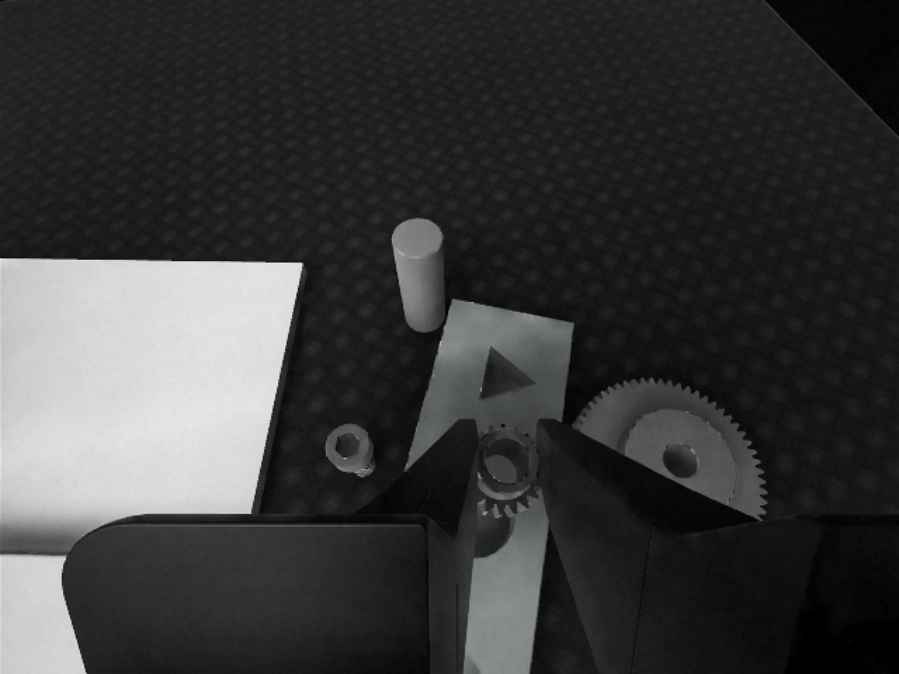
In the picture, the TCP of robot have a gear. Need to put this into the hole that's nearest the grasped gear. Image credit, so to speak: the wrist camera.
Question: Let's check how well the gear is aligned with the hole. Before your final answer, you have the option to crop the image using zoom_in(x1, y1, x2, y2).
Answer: zoom_in(360, 340, 600, 580)
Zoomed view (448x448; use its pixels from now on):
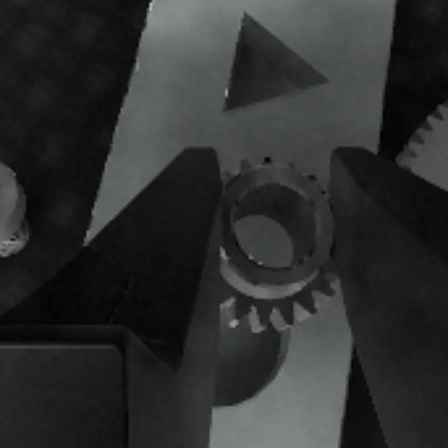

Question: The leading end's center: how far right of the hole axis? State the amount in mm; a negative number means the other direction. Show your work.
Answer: Leading end at x=257, y=250, hole at x=214, y=322
Gap along the axis ≈ 13.4 mm
Pushed straight in, it lands at x=249, y=266
Its miss has a component of 37.3 px right
Scale that way ≈ 6.28 px/mm
Offset = 37.3 / 6.28 = 5.9 mm
So: 5.9

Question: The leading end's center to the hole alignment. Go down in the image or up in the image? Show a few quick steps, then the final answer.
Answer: Leading end at x=257, y=250, hole at x=214, y=322
Gap along the axis ≈ 13.4 mm
Pushed straight in, it lands at x=249, y=266
Its miss has a component of 56.7 px up in the image
Scale that way ≈ 6.62 px/mm
Offset = 56.7 / 6.62 = 8.6 mm
So: down

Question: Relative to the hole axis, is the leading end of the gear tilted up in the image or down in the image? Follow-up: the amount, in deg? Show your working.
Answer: Leading end at x=257, y=250
20 mm back along its center line: x=274, y=225
If it were straight, that would be at x=272, y=221
The difference has a component of 3.7 px down in the image
At about 8.07 px/mm, that's 3.7 / 8.07 = 0.5 mm
Its tail end leans asin(0.5 / 20) = 1° that way, so its leading end points up in the image
So: 1° up

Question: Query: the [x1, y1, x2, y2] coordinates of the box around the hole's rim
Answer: [139, 245, 290, 407]

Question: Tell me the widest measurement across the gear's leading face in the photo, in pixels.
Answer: 160

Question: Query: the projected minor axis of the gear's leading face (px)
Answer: 149

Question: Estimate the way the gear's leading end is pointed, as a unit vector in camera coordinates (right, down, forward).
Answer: [-0.01, 0.44, 0.90]
